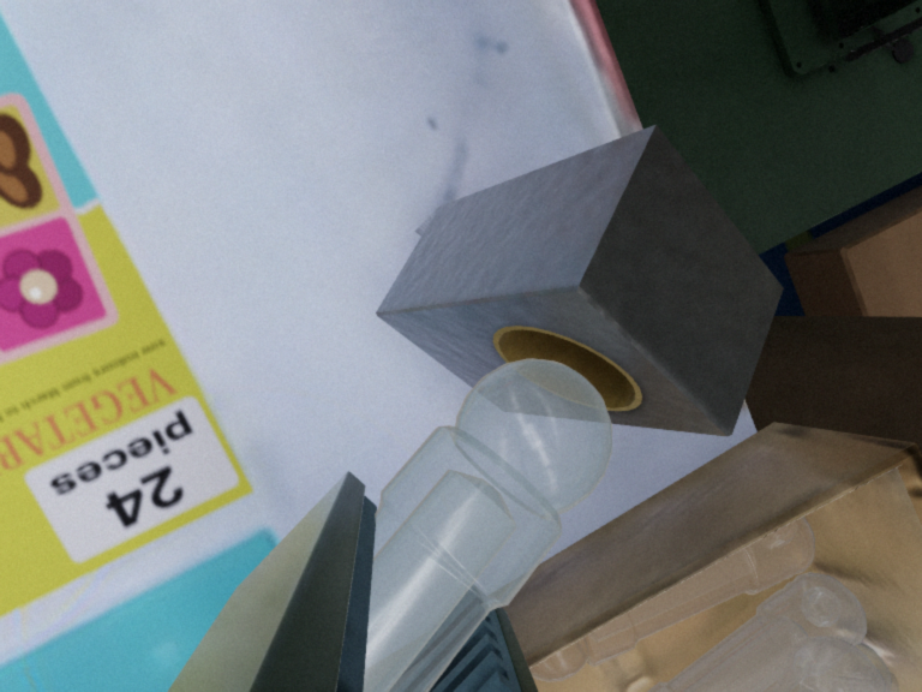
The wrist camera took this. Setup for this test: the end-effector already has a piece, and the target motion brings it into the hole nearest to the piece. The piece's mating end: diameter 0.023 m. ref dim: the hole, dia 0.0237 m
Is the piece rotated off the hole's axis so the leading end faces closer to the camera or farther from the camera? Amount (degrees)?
1° closer
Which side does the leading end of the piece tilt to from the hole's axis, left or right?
right
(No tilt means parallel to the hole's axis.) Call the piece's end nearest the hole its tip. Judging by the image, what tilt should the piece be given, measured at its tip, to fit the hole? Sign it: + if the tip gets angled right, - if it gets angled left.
-14°
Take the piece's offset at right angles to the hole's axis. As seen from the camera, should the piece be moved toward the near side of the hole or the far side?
far
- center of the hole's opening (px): (564, 370)
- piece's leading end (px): (579, 379)
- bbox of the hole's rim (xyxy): [498, 329, 635, 408]
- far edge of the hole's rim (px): (555, 392)
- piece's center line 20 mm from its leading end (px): (497, 480)
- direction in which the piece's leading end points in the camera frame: [0.65, -0.72, 0.25]
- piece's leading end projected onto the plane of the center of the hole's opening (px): (584, 367)
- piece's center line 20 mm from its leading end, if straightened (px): (525, 498)
